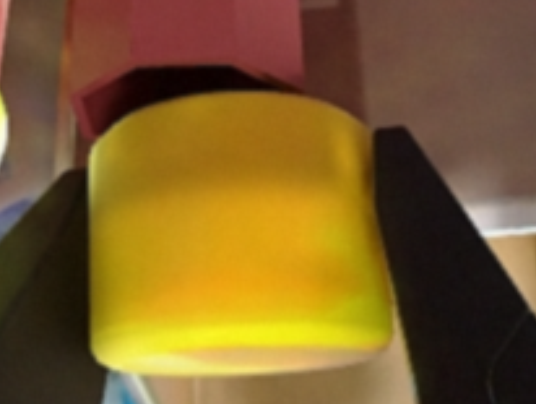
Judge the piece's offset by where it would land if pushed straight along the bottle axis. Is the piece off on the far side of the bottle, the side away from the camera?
Yes
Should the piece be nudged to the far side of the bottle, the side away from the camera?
No
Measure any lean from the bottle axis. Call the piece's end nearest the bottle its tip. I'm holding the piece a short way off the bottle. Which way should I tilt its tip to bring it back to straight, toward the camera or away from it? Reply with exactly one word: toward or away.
away
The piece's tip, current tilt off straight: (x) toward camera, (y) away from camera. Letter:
x
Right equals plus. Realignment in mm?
-5.4 mm
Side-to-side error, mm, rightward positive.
5.4 mm
